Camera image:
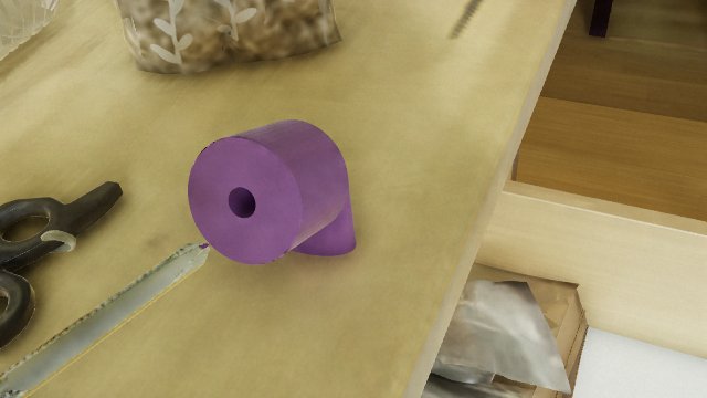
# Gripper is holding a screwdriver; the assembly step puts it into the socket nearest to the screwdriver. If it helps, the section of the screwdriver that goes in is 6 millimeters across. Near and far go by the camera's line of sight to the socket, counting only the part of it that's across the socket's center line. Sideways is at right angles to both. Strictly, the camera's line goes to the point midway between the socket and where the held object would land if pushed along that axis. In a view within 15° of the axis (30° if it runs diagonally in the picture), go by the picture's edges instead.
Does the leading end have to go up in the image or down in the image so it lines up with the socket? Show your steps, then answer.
Leading end at (206,246), socket at (241,202)
Gap along the axis ≈ 19.5 mm
Pushed straight in, it lands at (251,221)
Its miss has a component of 21.2 px down in the image
Scale that way ≈ 3.9 px/mm
Offset = 21.2 / 3.9 = 5.4 mm
Final answer: Up
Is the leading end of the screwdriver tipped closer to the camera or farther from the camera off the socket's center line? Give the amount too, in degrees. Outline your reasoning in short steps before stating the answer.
Leading end at (206,246)
30 mm back along its center line: (104,320)
If it were straight, that would be at (112,296)
The difference has a component of 22.3 px farther from the camera
At about 3.61 px/mm, that's 22.3 / 3.61 = 6.2 mm
Its rear end leans asin(6.2 / 30) = 12° that way, so its leading end points closer to the camera
Final answer: Closer, 12 degrees
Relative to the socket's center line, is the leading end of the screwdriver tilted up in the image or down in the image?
Up
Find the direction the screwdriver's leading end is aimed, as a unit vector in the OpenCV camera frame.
[0.49, -0.43, 0.76]
